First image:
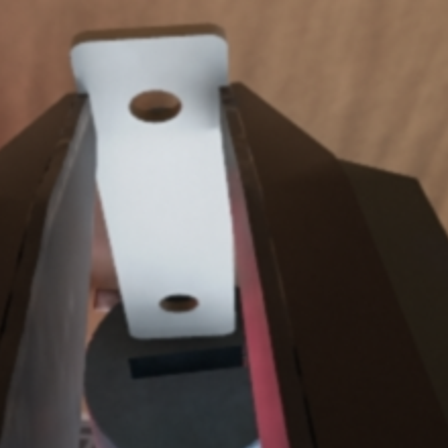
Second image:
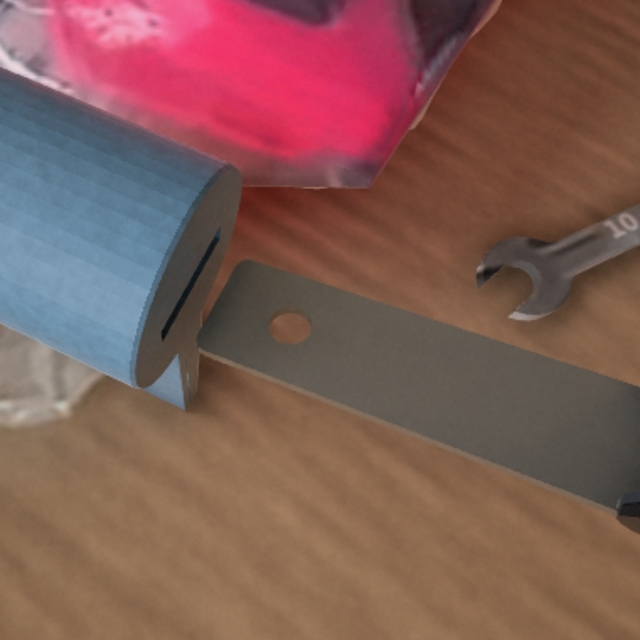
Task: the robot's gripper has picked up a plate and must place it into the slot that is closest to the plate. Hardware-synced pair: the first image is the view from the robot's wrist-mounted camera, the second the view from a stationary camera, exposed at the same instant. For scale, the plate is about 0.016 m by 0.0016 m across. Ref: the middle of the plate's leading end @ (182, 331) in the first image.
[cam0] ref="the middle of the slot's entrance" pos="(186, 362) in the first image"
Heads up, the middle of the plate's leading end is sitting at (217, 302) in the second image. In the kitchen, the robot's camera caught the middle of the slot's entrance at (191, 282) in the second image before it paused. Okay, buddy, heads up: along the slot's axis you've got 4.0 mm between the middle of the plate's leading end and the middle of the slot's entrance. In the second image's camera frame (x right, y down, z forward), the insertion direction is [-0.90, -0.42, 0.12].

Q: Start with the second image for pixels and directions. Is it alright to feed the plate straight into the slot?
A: Not yet. Swing the plate's tail end 4 deg toward the bottom of the picture and 10 deg away from the viewer, pivoting on its leading end. Roll it 4 deg anticlockwise, as seen from its tail end. Move the plate 1 mm toward the top of the picture and 3 mm toward the viewer. Then push it straight in.
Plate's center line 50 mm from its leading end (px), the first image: (159, 139)
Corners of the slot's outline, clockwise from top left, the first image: (128, 358), (242, 345), (246, 366), (129, 379)
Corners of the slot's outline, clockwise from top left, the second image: (220, 224), (219, 238), (162, 342), (160, 332)
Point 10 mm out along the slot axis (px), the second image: (258, 312)
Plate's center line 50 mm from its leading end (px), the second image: (604, 440)
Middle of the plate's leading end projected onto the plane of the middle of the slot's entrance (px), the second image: (192, 290)
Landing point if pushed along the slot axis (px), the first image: (184, 347)
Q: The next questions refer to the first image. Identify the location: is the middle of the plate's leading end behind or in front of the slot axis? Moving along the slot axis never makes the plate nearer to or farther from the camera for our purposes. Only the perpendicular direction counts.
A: Behind
